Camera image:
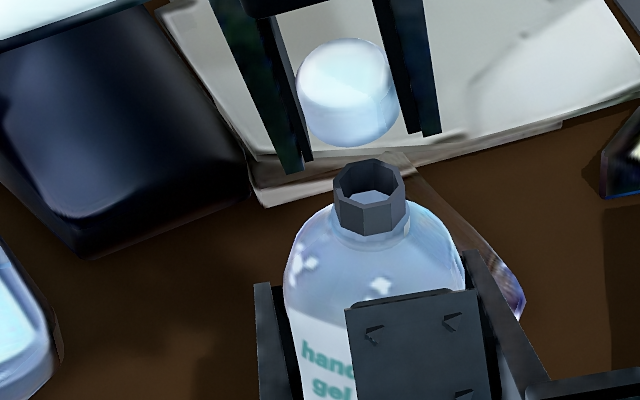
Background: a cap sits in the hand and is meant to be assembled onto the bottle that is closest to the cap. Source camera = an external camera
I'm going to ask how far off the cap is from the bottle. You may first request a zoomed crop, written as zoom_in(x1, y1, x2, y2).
zoom_in(250, 0, 530, 280)
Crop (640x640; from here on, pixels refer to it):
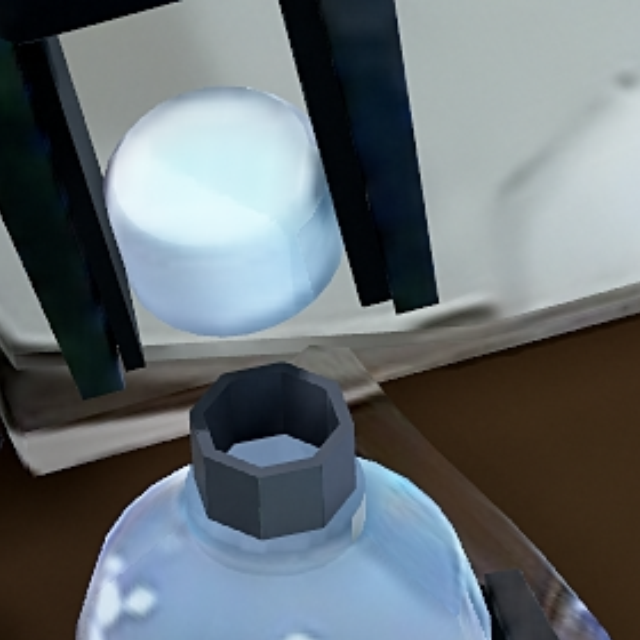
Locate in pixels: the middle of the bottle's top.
(270, 417)
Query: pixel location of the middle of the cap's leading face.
(234, 245)
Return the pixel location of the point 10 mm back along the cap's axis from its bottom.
(216, 183)
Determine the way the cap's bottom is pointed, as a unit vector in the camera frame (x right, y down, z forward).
[0.19, 0.54, 0.82]
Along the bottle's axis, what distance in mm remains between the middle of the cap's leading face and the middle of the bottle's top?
27 mm
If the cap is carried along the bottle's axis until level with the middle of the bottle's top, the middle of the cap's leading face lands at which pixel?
(247, 438)
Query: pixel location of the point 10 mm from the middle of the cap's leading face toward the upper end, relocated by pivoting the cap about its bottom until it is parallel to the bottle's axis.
(229, 166)
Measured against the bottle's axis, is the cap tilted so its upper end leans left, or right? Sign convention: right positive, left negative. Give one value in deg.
-7.4
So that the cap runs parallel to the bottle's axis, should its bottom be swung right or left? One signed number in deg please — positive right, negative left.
-7.4
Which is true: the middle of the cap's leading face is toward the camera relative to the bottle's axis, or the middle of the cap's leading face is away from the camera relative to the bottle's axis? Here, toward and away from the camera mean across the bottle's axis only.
Toward
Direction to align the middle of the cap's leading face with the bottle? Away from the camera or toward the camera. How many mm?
Away, 3 mm
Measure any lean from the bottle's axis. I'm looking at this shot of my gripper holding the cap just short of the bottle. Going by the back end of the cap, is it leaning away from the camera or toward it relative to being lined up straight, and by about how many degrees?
Toward the camera, 11.7°
